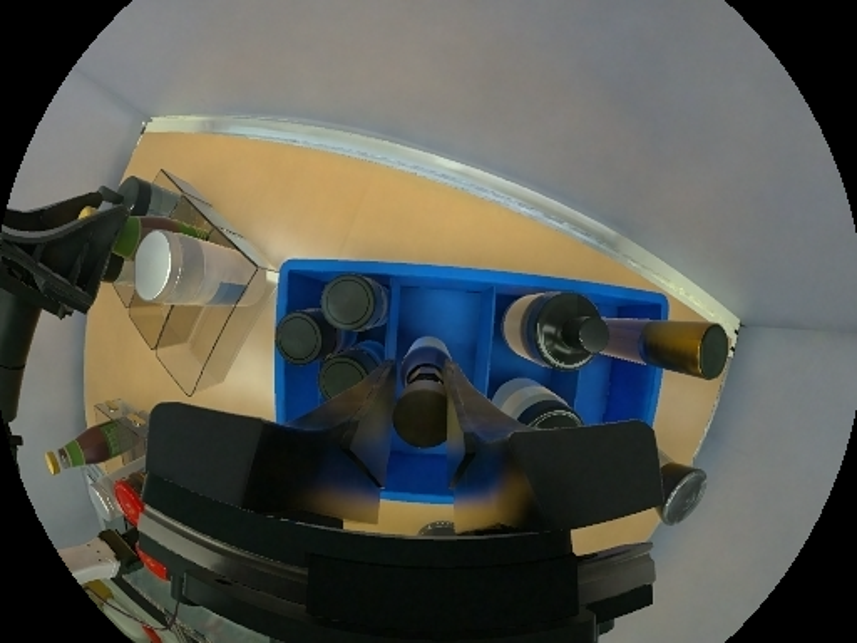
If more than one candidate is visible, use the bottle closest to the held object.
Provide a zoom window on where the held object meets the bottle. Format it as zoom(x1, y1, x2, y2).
zoom(340, 300, 510, 470)
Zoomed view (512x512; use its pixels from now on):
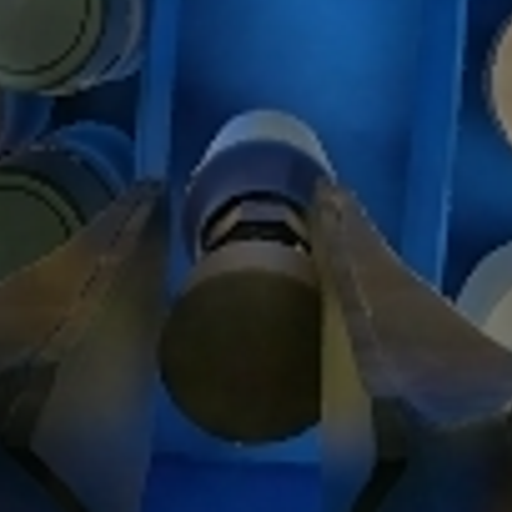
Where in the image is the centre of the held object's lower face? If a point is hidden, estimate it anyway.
(257,321)
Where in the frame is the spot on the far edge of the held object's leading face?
(253,399)
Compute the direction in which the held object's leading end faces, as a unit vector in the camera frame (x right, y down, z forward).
[0.02, -0.03, 1.00]
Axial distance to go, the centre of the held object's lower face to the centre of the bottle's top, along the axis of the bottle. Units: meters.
Unclear when looking along the axis: about 0.012 to 0.029 m. A look from the side would help.
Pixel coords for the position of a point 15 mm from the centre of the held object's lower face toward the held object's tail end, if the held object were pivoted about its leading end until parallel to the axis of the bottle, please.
(255,353)
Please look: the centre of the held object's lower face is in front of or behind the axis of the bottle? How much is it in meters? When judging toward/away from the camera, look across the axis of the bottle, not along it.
behind, 0.003 m
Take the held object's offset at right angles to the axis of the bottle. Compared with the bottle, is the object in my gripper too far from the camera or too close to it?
It's too far from the camera.
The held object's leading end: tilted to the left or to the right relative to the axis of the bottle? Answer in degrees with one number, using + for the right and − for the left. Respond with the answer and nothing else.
1
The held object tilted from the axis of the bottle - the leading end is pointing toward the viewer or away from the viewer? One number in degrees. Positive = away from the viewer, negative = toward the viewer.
0
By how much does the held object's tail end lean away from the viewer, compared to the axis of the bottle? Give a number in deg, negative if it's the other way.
0
